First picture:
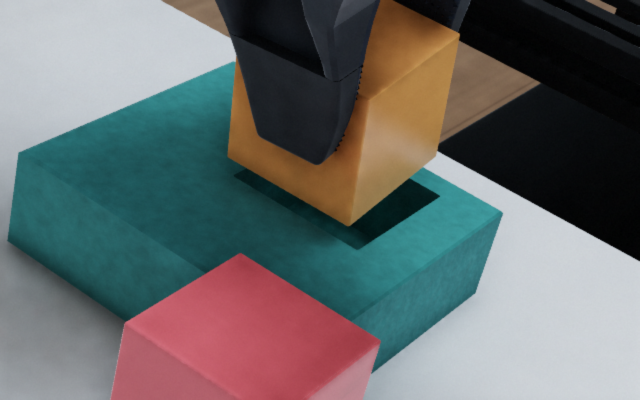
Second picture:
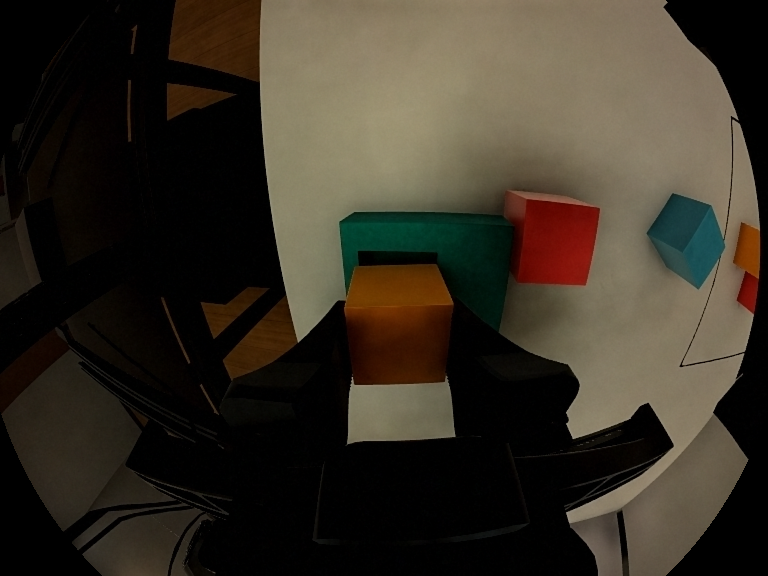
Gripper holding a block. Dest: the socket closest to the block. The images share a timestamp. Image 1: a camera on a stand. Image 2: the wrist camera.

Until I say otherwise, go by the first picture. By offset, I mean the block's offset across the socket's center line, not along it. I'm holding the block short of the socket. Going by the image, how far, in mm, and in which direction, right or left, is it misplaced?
3.5 mm, left
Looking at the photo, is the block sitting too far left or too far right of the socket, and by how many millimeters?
Too far left, 3.5 mm
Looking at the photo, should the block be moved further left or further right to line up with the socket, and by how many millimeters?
Further right, 3.5 mm
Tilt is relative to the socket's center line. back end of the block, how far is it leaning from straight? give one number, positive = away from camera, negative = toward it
-8.0°
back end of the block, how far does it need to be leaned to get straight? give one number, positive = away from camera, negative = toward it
+8.0°
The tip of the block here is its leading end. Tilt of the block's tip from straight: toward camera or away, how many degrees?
Away, 8.0°
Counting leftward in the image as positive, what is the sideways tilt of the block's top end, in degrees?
5.1°
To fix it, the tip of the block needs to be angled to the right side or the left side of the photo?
It needs to be angled to the left side.
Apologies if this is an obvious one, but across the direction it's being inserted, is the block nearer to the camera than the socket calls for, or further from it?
further
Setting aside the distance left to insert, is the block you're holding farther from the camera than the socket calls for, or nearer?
Farther
